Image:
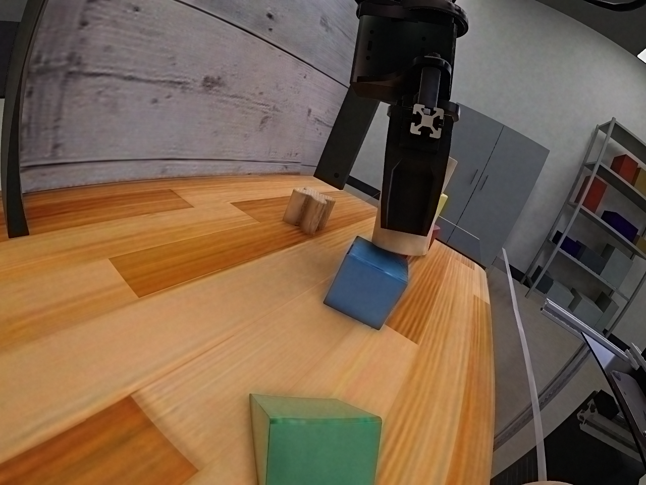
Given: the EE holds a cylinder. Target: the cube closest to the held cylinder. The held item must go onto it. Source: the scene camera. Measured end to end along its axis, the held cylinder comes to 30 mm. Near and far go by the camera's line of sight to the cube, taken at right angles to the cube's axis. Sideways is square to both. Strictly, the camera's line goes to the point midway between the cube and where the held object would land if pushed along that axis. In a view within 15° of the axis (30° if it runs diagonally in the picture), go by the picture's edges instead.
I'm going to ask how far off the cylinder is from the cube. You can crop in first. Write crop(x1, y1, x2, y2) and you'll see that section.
crop(300, 190, 440, 330)
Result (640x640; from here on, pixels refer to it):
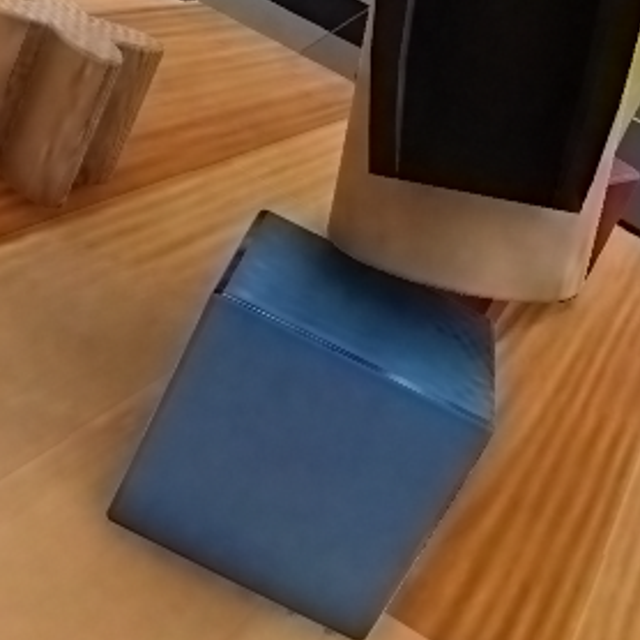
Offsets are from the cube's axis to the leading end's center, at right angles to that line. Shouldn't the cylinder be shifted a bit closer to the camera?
Yes
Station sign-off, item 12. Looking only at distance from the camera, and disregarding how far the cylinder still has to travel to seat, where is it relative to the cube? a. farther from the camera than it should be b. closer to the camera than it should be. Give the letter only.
a
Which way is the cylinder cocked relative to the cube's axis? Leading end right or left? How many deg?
right, 15 degrees
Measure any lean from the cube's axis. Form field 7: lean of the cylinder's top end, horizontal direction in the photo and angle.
Left, 15°
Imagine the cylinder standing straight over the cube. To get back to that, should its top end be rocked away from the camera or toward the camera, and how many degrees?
Toward the camera, 4 degrees.
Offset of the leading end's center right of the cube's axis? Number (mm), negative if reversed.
6
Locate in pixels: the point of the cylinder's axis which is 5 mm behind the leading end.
[463, 217]
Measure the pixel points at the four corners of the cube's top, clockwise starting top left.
[260, 203], [500, 320], [499, 429], [210, 288]
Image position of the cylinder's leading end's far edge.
[466, 236]
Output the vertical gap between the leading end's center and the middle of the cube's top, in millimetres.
5 mm
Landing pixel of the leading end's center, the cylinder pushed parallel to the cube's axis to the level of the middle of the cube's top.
[434, 298]
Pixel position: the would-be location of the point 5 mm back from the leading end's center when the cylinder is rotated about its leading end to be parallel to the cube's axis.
[474, 222]
